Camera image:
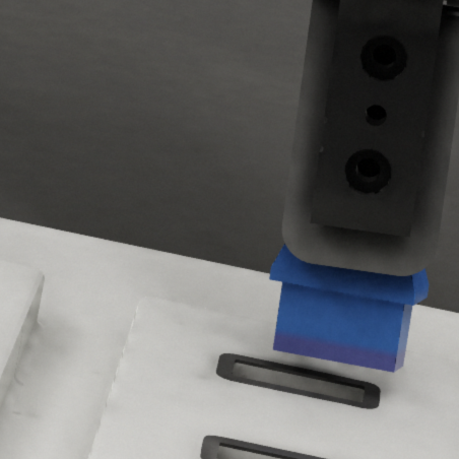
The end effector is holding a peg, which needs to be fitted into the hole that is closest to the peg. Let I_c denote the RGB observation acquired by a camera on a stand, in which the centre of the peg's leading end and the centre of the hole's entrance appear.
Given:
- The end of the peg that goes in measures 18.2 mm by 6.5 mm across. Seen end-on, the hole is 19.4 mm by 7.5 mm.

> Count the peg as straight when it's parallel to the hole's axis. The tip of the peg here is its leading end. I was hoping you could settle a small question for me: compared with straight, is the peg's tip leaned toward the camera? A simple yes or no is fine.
Yes

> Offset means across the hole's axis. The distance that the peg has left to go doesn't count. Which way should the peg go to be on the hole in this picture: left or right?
left

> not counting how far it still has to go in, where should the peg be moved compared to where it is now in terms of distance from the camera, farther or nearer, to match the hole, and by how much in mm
nearer, 2 mm

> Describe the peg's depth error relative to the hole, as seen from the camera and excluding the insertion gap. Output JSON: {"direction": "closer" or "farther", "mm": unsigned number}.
{"direction": "farther", "mm": 2}

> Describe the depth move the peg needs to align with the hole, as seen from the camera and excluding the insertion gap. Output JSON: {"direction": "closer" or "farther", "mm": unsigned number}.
{"direction": "closer", "mm": 2}

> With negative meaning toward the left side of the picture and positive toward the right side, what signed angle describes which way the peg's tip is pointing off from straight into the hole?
+4°

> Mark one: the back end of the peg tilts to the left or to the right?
left

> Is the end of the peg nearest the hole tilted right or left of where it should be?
right
